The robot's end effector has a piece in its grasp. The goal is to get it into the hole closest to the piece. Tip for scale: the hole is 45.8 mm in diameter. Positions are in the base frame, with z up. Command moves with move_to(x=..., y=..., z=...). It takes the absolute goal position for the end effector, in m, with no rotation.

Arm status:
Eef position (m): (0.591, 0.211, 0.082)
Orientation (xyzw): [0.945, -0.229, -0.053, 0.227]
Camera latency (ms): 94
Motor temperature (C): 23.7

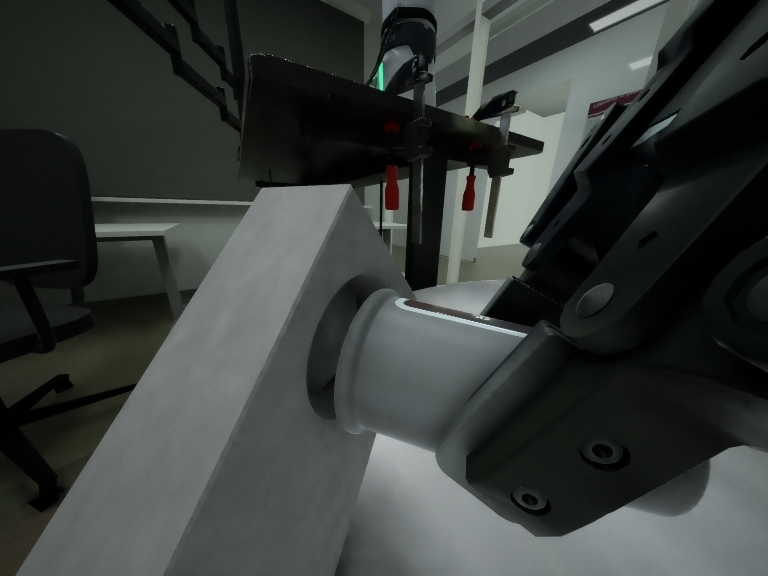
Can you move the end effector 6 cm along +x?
move_to(x=0.651, y=0.211, z=0.082)
